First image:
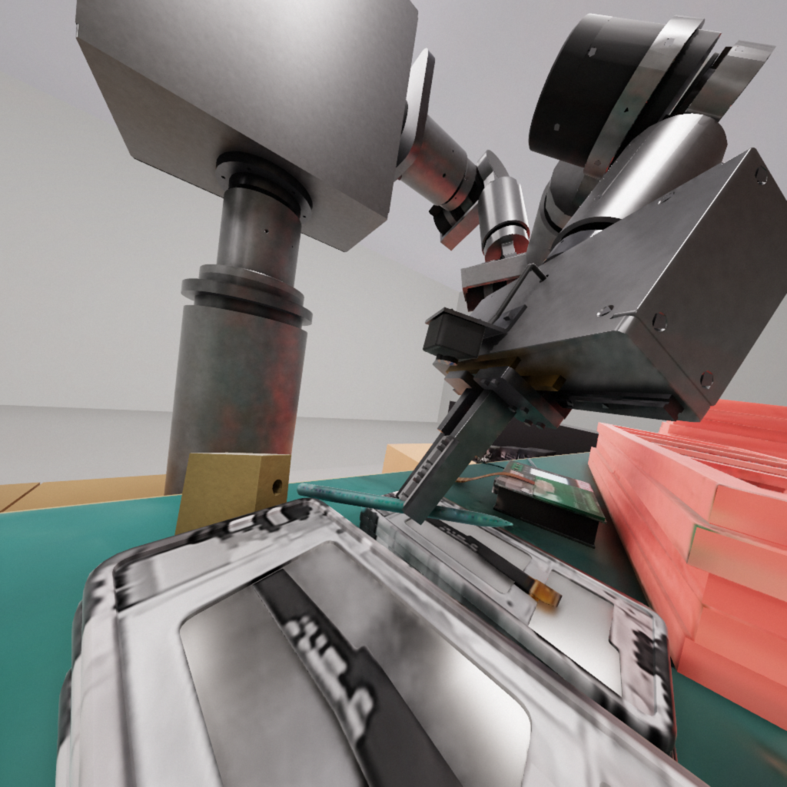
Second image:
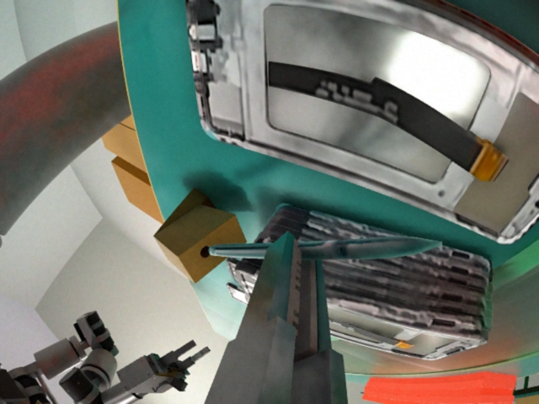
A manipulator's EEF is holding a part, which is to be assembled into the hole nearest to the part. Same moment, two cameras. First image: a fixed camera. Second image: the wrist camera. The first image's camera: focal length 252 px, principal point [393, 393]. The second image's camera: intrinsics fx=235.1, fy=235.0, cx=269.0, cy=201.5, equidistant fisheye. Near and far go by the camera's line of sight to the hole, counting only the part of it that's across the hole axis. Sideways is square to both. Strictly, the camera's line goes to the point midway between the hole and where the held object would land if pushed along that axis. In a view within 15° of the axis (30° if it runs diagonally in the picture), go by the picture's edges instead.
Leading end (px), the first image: [298, 488]
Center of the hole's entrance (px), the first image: [277, 487]
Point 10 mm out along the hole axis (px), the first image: [292, 488]
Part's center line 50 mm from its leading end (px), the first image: [385, 503]
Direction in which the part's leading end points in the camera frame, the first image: [-0.99, -0.13, 0.08]
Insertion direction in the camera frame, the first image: [-0.96, 0.04, 0.28]
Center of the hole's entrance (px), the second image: [206, 251]
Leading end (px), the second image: [212, 249]
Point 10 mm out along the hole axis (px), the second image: [214, 256]
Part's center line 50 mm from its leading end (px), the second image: [270, 250]
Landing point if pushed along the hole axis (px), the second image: [203, 245]
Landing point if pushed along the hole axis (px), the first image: [283, 487]
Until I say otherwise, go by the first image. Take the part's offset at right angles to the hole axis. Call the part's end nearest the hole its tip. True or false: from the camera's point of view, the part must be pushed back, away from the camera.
False
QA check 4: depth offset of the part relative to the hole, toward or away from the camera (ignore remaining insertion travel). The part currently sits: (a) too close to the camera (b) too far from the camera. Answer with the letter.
b
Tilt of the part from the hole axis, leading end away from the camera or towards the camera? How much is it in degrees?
Towards, 15°
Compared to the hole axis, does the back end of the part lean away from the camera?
Yes
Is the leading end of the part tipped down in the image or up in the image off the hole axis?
Up
